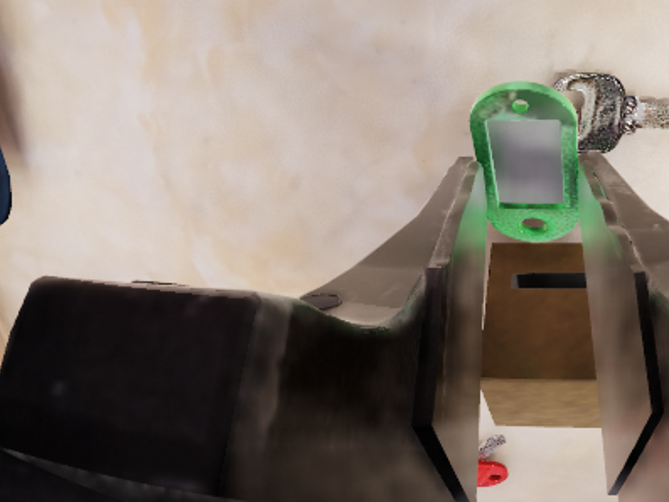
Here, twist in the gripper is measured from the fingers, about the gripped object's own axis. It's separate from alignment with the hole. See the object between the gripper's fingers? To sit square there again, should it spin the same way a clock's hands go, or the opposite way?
It should spin the opposite way to a clock's hands, by 7°.
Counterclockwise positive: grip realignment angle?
+7°
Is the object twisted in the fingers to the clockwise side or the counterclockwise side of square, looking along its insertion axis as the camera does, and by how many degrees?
the clockwise side, 7 degrees
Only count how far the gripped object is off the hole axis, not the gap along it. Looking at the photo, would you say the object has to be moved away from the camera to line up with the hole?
No
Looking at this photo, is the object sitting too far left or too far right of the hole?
It's sitting too far left.
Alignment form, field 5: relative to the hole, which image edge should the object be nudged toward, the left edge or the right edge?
Right edge
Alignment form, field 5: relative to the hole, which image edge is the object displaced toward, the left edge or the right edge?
Left edge
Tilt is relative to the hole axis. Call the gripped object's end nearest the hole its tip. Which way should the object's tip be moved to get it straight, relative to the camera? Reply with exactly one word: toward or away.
away
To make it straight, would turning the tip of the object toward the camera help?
No
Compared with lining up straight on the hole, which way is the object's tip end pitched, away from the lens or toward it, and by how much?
Toward the lens, 4°
